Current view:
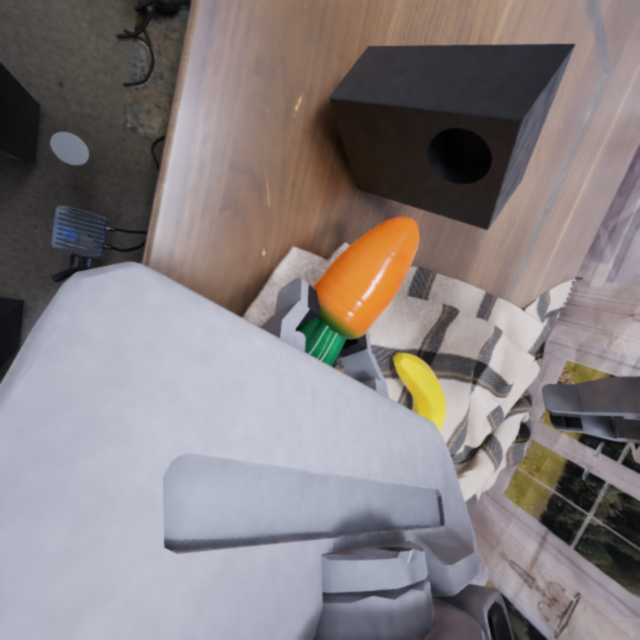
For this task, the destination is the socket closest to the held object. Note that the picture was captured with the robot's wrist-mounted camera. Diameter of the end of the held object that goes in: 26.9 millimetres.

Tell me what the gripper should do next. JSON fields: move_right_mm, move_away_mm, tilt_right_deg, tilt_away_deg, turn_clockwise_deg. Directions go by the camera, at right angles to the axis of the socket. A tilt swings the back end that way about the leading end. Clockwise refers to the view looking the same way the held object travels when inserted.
{"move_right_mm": 0.4, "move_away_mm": -14.9, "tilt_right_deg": 4, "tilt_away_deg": -11, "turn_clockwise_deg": 0}
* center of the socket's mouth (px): [457, 158]
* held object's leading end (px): [412, 220]
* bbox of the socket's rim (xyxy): [427, 128, 491, 184]
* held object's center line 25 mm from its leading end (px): [381, 257]
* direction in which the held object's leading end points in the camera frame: [0.63, -0.77, -0.12]
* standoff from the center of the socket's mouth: 30 mm
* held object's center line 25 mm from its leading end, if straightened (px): [386, 257]
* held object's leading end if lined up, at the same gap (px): [423, 206]
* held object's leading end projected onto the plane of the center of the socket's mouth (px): [443, 177]
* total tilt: 11°
